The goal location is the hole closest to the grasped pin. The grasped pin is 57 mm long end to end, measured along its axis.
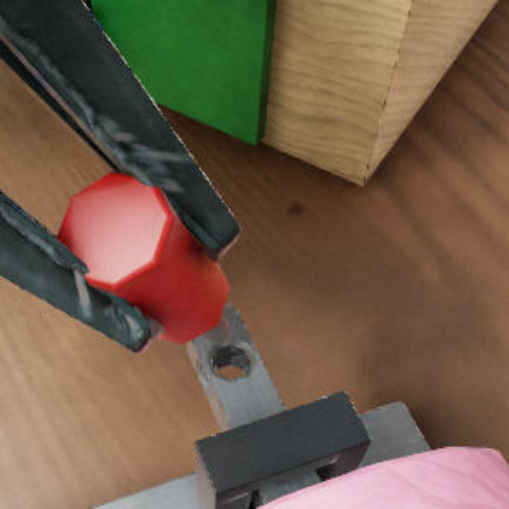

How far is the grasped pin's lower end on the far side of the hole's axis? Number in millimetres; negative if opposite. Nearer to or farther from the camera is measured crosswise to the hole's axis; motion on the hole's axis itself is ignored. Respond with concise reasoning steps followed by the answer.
Bottom at (222, 337), hole at (231, 359)
Gap along the axis ≈ 4.7 mm
Pushed straight in, it lands at (222, 349)
Its miss has a component of 9.8 px away from the camera
Scale that way ≈ 4.6 px/mm
Offset = 9.8 / 4.6 = 2.1 mm
Final answer: +2.1
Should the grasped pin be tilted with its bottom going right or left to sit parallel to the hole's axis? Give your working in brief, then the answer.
Bottom at (222, 337)
50 mm back along its center line: (130, 246)
If it were straight, that would be at (228, 158)
The difference has a component of 92.1 px left
At about 7.61 px/mm, that's 92.1 / 7.61 = 12.1 mm
Its top leans asin(12.1 / 50) = 14° that way, so its bottom points right
Final answer: Left
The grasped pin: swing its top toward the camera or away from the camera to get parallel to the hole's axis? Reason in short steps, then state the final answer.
Bottom at (222, 337)
50 mm back along its center line: (130, 246)
If it were straight, that would be at (228, 158)
The difference has a component of 74.6 px toward the camera
At about 6.03 px/mm, that's 74.6 / 6.03 = 12.4 mm
Its top leans asin(12.4 / 50) = 14° that way, so its bottom points away from the camera
Final answer: Away
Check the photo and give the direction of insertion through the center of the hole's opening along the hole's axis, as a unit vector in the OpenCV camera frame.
[0.13, 0.50, 0.86]
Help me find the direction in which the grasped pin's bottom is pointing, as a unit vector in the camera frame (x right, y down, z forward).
[0.39, 0.27, 0.88]
